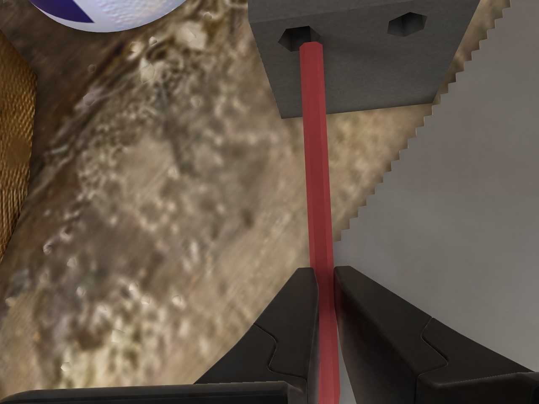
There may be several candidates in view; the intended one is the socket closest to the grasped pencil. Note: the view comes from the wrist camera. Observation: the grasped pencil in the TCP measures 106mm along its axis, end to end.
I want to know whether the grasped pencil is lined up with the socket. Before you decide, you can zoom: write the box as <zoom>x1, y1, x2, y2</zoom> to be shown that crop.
<zoom>240, 0, 390, 150</zoom>
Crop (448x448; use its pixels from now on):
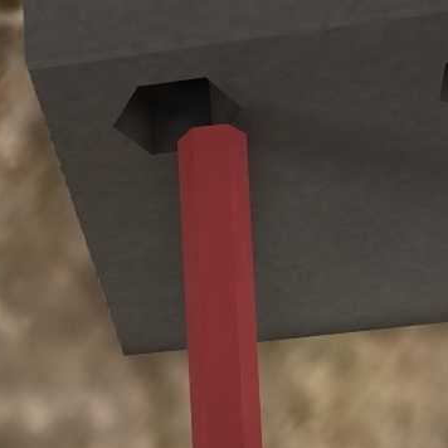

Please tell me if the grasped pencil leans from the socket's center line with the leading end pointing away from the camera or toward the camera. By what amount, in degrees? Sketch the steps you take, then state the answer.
If it were straight, the grasped pencil would be seen about 58° from end-on
It's seen about 68° from end-on
Its back end leans 68 - 58 = 10° away from the camera, so its leading end points toward the camera
Answer: Toward, 10°

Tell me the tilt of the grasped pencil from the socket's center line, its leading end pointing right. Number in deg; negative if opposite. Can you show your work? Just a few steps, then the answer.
Leading end at (211, 137)
20 mm back along its center line: (223, 364)
If it were straight, that would be at (227, 350)
The difference has a component of 4.8 px left
At about 11.8 px/mm, that's 4.8 / 11.8 = 0.4 mm
Its back end leans asin(0.4 / 20) = 1° that way, so its leading end points right
Answer: 1
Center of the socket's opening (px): (177, 117)
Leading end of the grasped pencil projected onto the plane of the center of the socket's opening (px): (210, 115)
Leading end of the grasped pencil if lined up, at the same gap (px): (178, 139)
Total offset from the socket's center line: 2.9 mm
